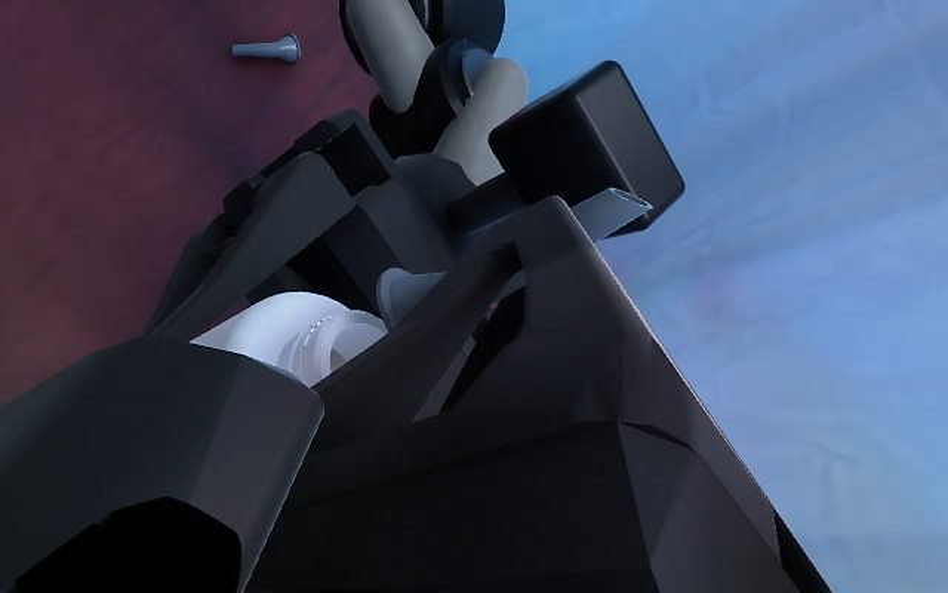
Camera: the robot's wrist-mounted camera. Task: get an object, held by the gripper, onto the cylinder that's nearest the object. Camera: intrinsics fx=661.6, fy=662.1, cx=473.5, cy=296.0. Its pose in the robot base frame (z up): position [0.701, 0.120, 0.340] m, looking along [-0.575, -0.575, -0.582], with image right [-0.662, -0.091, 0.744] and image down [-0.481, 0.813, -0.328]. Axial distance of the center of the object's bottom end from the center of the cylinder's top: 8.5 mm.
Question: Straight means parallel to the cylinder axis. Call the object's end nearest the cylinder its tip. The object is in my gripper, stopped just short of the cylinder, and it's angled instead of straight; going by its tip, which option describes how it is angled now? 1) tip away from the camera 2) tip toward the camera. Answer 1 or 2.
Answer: 2
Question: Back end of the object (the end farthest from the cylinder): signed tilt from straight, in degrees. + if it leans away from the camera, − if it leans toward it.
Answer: 14°
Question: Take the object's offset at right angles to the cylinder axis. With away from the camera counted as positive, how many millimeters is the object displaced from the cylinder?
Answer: 7.9 mm
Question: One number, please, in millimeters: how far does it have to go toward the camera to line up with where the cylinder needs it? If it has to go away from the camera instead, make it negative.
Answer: +7.9 mm
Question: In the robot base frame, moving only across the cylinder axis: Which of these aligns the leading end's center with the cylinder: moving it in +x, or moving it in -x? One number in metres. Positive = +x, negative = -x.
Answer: +0.0021
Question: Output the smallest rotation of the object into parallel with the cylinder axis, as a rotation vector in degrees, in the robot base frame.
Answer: [-14, 6, 0]
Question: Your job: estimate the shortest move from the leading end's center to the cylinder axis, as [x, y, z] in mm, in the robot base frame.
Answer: [2.1, 9.3, 0.0]
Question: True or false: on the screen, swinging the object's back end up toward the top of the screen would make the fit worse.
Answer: True
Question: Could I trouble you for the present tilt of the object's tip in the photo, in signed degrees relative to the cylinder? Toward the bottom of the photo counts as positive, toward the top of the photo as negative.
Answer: +6°
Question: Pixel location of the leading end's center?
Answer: (414, 321)
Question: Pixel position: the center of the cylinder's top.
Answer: (369, 369)
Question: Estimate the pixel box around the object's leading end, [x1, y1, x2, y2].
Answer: [376, 270, 449, 373]
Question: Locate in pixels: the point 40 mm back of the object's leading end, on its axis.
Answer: (593, 219)
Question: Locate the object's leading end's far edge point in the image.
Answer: (437, 313)
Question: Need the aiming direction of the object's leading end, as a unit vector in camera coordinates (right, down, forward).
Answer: [-0.81, 0.46, 0.36]
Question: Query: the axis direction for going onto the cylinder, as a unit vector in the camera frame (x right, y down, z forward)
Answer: [-0.74, 0.33, 0.58]
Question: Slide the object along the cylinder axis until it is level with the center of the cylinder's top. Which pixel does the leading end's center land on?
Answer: (385, 333)
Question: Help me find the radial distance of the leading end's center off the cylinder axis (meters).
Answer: 0.0095 m
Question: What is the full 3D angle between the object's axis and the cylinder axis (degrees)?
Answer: 15°
